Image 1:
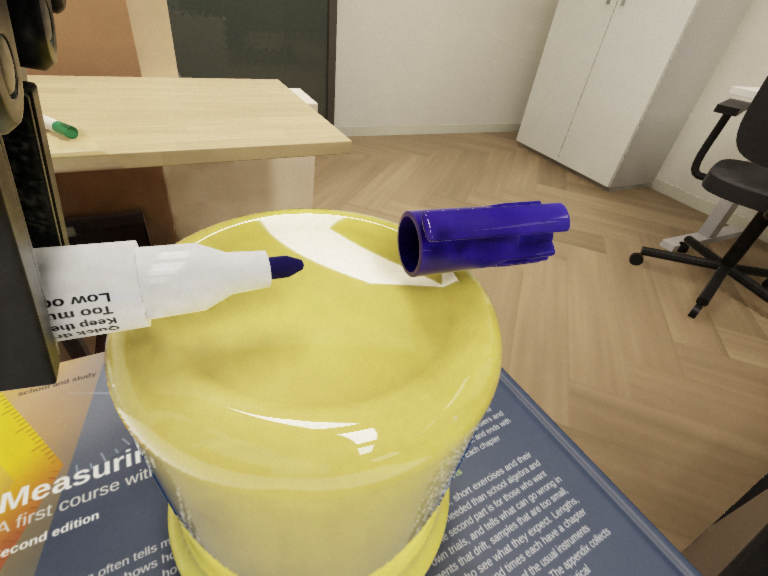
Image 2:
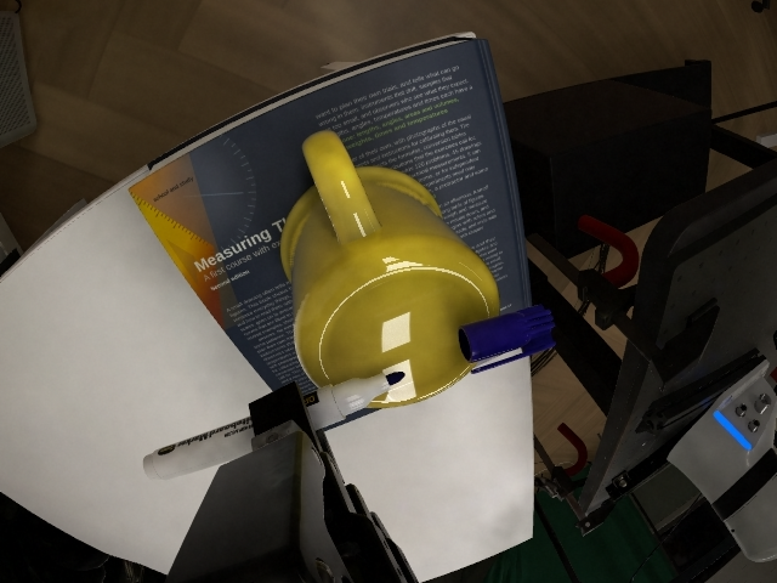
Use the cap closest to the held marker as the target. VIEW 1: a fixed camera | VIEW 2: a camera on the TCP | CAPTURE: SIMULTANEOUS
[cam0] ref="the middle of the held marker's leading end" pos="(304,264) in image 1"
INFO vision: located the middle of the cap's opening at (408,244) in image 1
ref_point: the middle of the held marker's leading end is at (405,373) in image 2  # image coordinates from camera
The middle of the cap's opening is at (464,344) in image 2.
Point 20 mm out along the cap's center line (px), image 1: (324,252)
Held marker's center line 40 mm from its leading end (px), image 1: (59,293)
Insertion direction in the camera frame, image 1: [0.95, -0.12, 0.30]
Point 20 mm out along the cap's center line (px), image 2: (416,357)
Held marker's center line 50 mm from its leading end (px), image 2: (288,420)
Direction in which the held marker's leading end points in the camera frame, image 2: [0.92, -0.38, 0.10]
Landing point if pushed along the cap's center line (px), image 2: (465,357)
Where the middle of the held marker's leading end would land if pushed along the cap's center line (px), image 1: (418,252)
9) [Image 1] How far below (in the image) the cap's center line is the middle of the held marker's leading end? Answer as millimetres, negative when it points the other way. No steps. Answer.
2
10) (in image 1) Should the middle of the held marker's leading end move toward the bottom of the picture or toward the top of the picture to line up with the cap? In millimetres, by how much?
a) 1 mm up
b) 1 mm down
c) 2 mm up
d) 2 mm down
c
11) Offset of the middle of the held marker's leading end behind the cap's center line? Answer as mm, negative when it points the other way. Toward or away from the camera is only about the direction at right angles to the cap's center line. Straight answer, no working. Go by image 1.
-6
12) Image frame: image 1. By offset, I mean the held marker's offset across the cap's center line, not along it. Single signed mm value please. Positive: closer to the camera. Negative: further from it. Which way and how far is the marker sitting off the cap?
6
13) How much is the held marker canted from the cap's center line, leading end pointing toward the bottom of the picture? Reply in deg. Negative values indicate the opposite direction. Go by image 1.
-1
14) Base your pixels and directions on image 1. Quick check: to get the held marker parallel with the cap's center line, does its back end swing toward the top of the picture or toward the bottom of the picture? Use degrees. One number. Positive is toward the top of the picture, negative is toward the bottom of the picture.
1
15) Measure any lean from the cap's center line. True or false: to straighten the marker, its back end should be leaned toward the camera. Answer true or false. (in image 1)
false
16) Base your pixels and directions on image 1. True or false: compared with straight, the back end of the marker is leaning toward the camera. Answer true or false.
true
